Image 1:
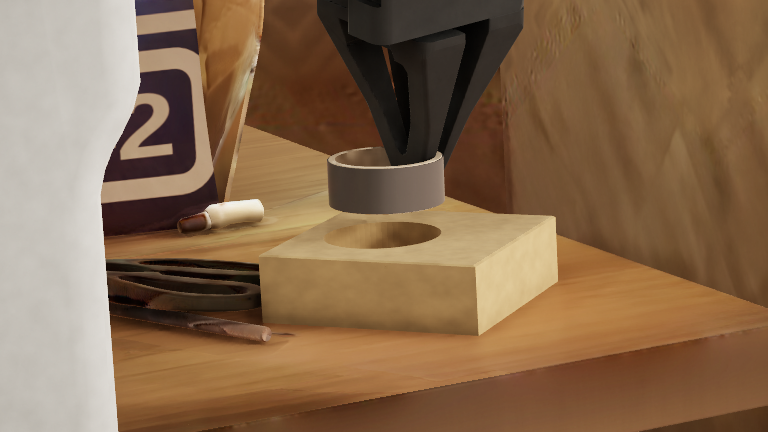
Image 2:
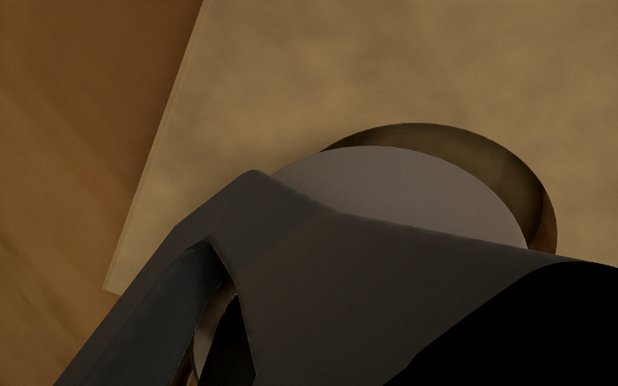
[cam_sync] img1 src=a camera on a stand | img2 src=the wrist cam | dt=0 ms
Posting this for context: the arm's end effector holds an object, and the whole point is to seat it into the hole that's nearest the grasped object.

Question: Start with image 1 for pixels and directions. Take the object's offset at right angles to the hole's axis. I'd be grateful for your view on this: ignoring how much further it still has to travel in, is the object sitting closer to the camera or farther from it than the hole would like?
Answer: farther
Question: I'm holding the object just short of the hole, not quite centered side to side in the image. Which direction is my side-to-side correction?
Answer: Leftward.
